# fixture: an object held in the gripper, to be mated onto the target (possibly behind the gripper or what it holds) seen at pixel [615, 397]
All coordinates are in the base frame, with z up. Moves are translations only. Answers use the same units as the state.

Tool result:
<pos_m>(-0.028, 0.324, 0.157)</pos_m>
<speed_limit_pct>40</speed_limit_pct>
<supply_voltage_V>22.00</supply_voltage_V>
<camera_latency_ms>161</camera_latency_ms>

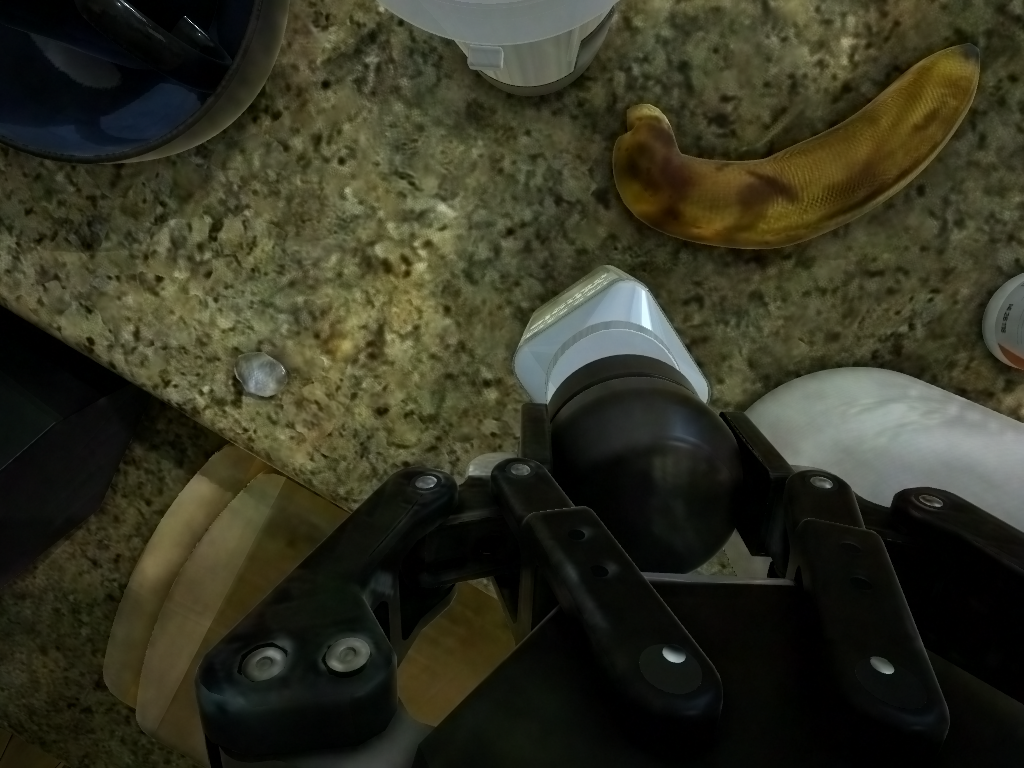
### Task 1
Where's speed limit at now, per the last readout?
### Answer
40%
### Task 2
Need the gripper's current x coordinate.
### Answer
-0.028 m
